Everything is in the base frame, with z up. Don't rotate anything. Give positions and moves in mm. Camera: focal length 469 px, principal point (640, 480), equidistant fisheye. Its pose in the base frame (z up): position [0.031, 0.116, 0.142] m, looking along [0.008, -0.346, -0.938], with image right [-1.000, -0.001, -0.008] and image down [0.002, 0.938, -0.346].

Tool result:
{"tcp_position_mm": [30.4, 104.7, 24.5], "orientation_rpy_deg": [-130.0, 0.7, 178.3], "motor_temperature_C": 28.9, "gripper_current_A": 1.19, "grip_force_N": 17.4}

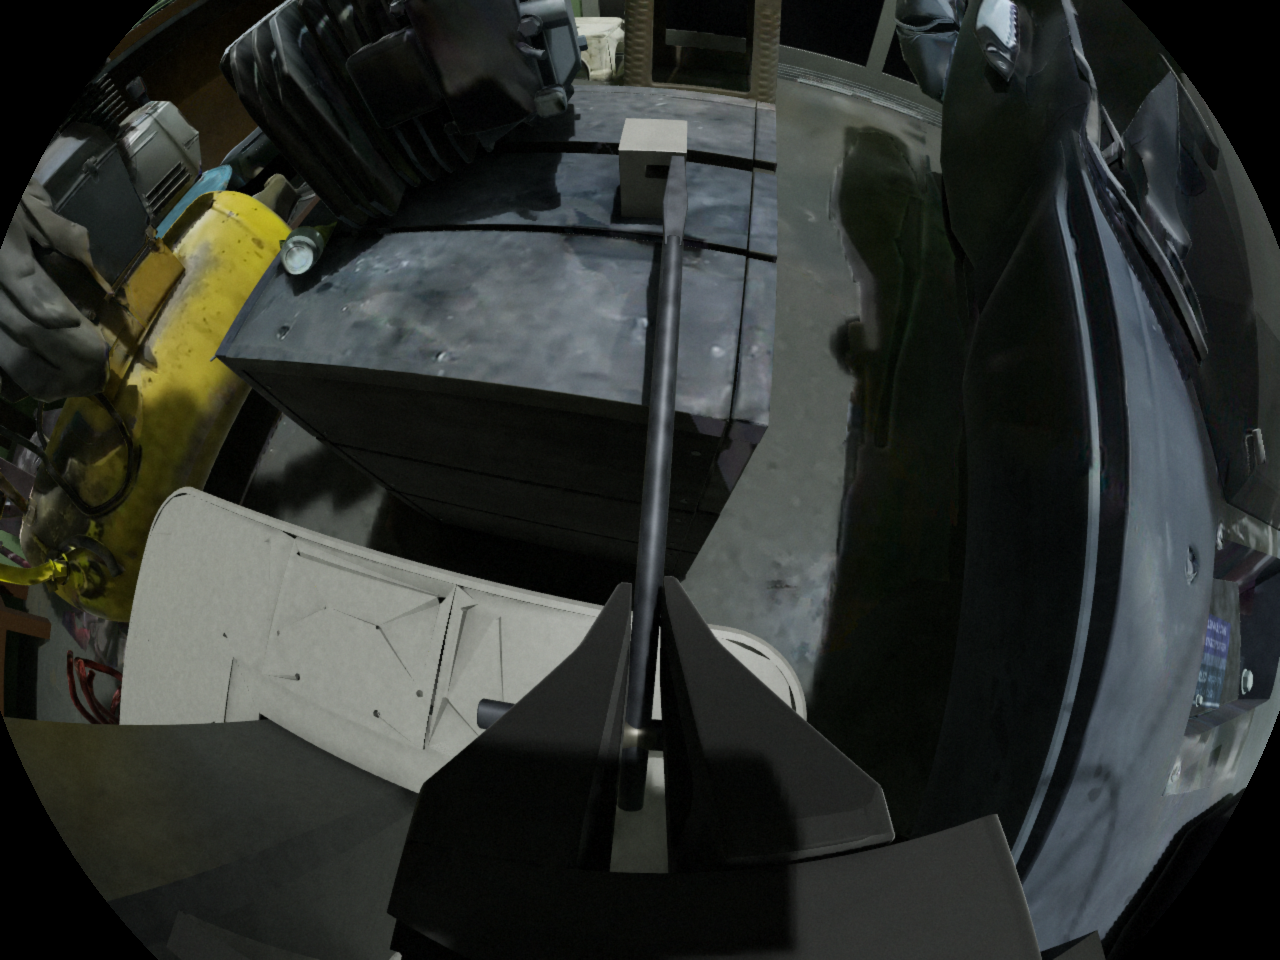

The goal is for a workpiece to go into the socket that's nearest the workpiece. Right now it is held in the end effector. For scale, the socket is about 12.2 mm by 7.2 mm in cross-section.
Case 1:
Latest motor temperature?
28.9 C
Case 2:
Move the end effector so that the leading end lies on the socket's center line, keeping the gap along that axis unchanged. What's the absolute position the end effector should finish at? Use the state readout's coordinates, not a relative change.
[38.1, 104.1, 9.0]
